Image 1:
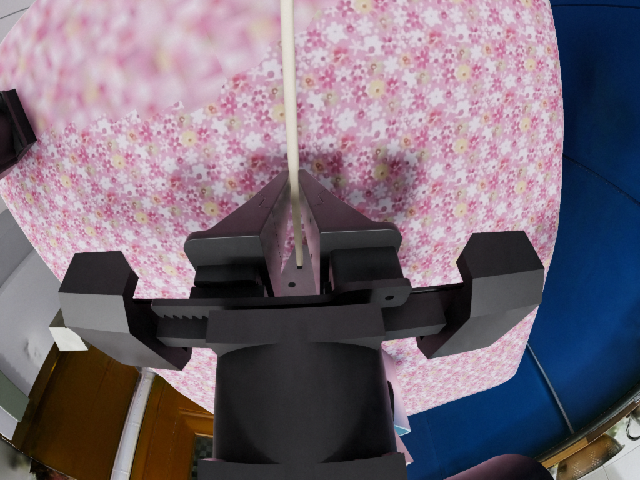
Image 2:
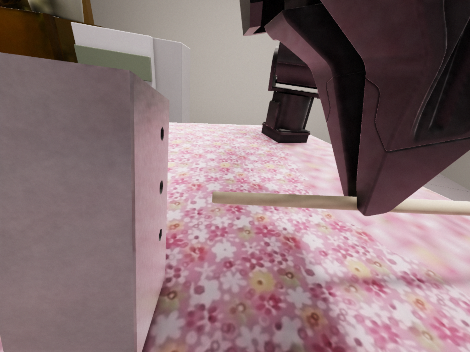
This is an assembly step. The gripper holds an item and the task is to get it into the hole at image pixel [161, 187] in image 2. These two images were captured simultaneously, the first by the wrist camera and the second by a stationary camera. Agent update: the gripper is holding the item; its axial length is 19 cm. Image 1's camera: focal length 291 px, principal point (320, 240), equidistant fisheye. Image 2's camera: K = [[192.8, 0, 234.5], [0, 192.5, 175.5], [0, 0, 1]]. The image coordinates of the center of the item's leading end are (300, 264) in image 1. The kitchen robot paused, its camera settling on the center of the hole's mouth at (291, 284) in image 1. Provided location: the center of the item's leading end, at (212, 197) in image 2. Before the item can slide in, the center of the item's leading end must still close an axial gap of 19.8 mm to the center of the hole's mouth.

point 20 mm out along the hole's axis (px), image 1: (289, 263)
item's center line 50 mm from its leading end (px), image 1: (295, 197)
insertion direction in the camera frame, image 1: [0.02, 0.83, 0.56]
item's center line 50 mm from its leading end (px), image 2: (336, 202)
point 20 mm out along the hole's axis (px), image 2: (212, 190)
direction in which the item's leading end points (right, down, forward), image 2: [-0.99, -0.06, -0.13]
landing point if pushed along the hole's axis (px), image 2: (156, 194)
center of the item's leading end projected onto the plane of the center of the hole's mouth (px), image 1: (301, 285)

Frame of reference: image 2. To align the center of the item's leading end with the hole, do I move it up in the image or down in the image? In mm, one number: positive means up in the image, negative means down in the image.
+3

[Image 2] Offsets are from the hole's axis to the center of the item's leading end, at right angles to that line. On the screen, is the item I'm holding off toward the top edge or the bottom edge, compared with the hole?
bottom

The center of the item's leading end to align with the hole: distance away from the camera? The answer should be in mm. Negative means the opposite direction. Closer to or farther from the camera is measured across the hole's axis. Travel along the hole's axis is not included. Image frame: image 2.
+7

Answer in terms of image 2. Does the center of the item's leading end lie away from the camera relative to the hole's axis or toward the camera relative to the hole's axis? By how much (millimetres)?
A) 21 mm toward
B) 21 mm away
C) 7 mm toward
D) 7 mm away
C

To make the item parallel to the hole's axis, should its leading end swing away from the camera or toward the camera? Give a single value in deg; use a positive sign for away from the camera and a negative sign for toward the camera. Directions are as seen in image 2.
-0.9

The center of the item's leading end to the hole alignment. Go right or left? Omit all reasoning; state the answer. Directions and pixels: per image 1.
left

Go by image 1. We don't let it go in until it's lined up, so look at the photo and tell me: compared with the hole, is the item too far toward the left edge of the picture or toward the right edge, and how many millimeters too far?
Toward the right edge, 7 mm

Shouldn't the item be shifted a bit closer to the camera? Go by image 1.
No

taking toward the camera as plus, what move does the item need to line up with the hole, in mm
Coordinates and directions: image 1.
-2 mm
